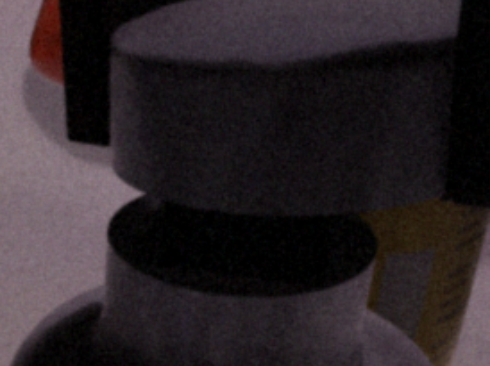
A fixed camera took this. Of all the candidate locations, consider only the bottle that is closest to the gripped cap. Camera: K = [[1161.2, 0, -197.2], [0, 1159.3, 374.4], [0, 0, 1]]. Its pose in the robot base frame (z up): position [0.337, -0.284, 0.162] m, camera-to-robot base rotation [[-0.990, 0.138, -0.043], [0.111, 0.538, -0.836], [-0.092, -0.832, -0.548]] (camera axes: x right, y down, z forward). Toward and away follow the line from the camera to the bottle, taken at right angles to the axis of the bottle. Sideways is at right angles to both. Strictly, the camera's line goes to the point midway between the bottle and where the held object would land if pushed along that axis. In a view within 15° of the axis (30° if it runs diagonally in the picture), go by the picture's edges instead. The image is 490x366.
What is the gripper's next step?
Swing the gripped cap's top 4 degrees to the right and 4 degrees toward the viewer, pivoting on its bottom. Move the gripped cap 4.4 mm to the left and 2.5 mm away from the viewer. Then push it straight on.

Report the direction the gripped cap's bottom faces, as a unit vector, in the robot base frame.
[-0.02, 0.10, -1.00]

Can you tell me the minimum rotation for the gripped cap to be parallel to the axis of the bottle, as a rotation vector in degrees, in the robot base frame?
[-6, -1, 0]

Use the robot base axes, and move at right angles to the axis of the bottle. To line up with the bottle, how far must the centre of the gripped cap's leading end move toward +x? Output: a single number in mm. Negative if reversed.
2.8
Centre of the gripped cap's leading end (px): (289, 152)
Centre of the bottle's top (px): (238, 234)
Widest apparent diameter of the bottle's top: 270 px
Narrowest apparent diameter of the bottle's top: 114 px
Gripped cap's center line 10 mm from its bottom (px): (296, 64)
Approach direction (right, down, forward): [0.09, 0.83, 0.55]
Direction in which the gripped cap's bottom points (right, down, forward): [0.12, 0.88, 0.46]
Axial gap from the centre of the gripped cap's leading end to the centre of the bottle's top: 11.9 mm
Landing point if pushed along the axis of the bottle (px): (275, 246)
